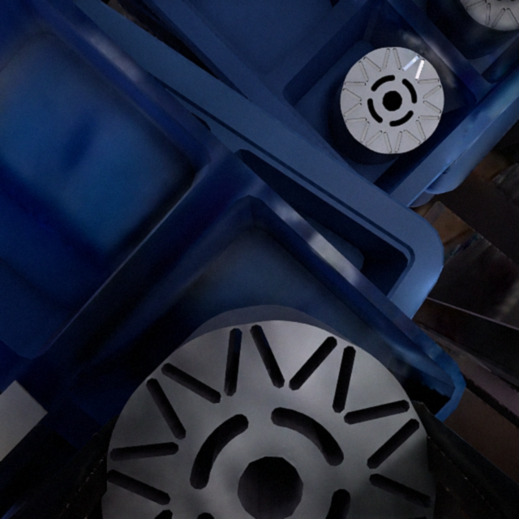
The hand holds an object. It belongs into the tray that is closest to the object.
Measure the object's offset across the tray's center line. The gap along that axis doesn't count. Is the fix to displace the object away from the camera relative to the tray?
No
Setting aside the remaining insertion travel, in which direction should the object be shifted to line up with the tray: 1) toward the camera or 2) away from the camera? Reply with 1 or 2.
1
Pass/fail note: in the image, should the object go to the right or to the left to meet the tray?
To the right
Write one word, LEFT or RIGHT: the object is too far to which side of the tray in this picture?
LEFT
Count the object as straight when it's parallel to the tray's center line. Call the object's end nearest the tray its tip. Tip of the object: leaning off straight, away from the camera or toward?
Away
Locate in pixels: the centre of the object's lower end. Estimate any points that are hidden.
(264, 415)
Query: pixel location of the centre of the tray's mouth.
(264, 389)
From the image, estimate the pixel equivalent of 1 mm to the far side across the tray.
2.6
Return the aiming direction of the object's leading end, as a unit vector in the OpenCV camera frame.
[-0.02, 0.04, 1.00]
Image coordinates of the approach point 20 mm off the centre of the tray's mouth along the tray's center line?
(266, 417)
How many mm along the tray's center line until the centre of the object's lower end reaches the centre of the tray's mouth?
10.2 mm
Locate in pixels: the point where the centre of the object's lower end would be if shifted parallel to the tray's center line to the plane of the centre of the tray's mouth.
(263, 401)
